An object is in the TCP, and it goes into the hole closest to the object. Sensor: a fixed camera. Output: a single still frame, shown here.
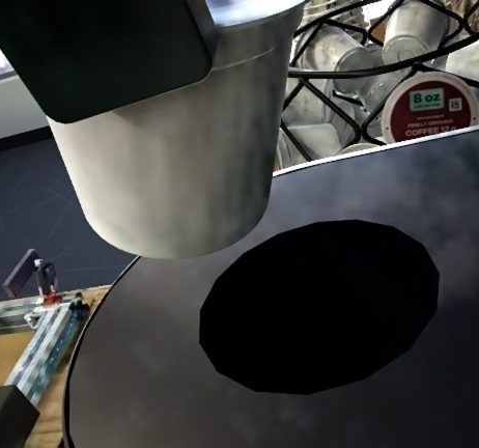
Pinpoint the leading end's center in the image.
(178, 200)
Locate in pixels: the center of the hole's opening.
(312, 293)
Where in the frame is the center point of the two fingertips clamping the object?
(183, 21)
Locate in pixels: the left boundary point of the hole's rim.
(197, 339)
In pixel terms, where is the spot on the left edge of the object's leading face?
(85, 215)
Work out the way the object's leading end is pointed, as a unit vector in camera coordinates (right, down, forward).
[-0.03, 0.74, 0.67]
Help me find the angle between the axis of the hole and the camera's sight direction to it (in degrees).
49
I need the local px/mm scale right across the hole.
4.4
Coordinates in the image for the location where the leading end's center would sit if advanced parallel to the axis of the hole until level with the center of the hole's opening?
(231, 319)
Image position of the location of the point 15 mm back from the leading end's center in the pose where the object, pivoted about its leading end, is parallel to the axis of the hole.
(148, 133)
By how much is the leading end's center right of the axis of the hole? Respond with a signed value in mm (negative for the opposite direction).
-19.5
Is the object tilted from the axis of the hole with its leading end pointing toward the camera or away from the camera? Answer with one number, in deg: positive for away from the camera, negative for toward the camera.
+13
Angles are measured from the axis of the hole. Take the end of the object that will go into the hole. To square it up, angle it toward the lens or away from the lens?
Toward the lens
